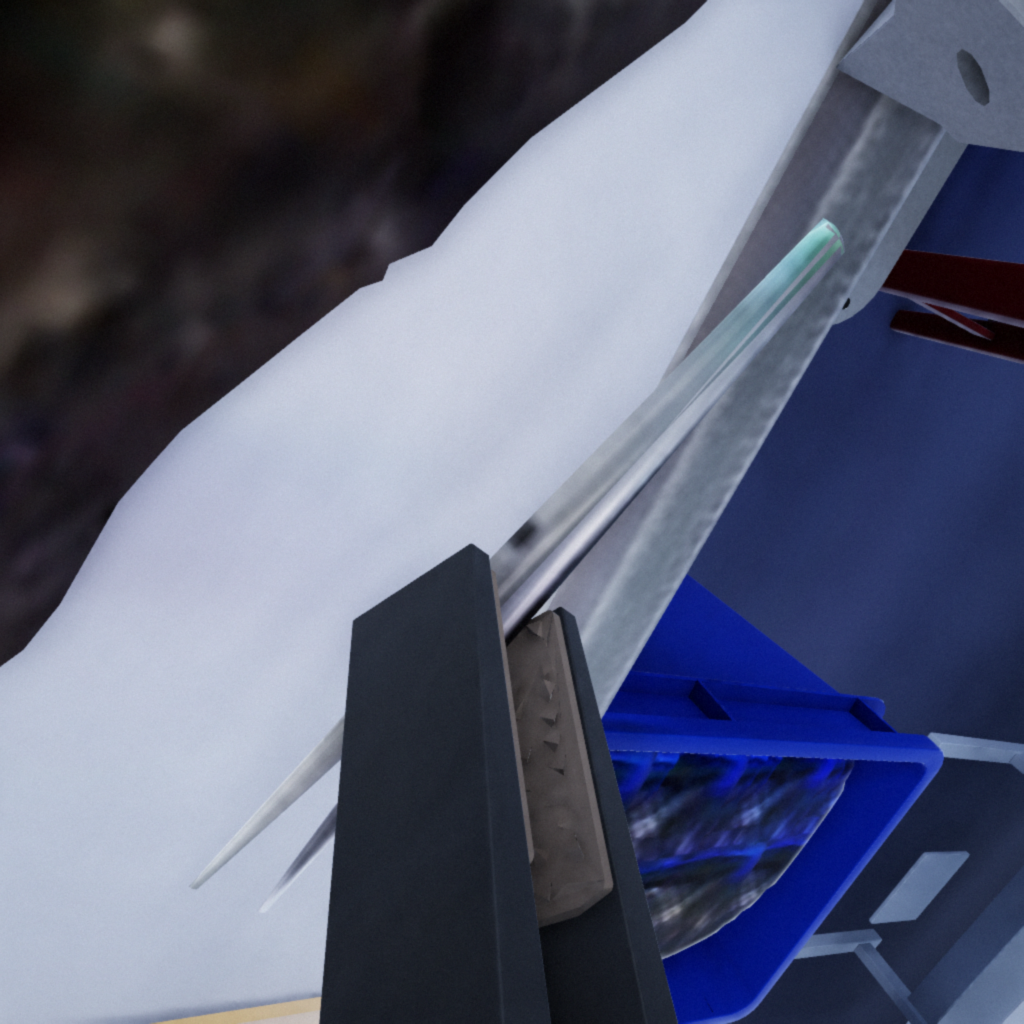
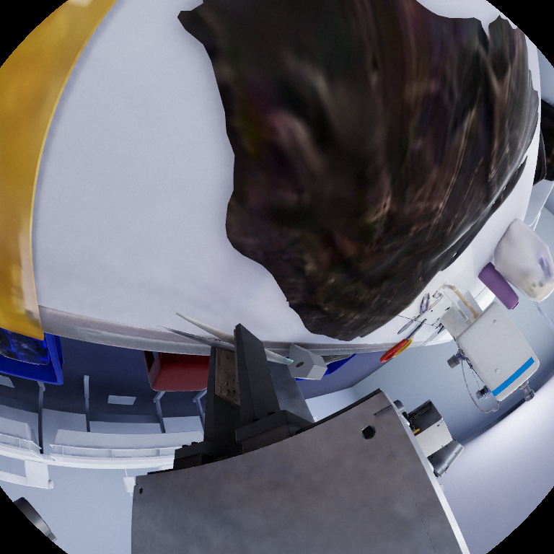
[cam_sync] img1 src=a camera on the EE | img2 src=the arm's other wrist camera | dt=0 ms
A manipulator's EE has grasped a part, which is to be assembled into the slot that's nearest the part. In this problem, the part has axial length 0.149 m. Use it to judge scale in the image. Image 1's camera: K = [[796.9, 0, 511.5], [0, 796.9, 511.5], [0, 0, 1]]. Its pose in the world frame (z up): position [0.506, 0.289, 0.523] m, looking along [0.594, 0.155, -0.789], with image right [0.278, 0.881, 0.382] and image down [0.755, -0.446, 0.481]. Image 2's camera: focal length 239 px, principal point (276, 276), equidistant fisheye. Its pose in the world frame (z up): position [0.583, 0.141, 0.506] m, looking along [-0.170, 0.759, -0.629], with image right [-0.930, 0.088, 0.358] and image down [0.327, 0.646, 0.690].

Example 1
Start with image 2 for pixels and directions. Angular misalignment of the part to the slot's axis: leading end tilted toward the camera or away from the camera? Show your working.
If it were straight, the part would be seen about 29° from end-on
It's seen about 27° from end-on
Its tail end leans 29 - 27 = 2° toward the camera, so its leading end points away from the camera
So: Away

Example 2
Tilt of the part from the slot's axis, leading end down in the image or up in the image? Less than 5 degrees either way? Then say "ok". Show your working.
Leading end at (290, 362)
50 mm back along its center line: (264, 354)
If it were straight, that would be at (262, 355)
The difference has a component of 0.7 px up in the image
At about 1.19 px/mm, that's 0.7 / 1.19 = 0.6 mm
Its tail end leans asin(0.6 / 50) = 1° that way, so its leading end points down in the image
So: ok

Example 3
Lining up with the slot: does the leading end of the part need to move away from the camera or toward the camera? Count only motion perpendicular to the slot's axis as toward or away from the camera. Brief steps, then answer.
Image 2: leading end at (290, 362), slot at (300, 364)
Image 1: leading end at (837, 232), slot at (973, 78)
Let g be the gap along the axis, d the offset away from image 2's camera, and s the offset downward in image 2
s ≈ 0.5 mm
In image 2 it looks 9.6 mm out along the axis: 0.45 g + 0.89 d = 9.6
In image 1 it looks 24.4 mm out along the axis: 0.87 g + 0.5 d - 0.05 s = 24.4
Solving: g = 30.8 mm, d = -4.8 mm
So: Away
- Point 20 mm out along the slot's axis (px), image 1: (879, 184)
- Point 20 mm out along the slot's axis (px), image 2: (291, 362)
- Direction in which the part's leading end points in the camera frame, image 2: [0.48, 0.43, 0.77]
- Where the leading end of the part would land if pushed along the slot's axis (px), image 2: (303, 365)
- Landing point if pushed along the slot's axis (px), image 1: (987, 62)
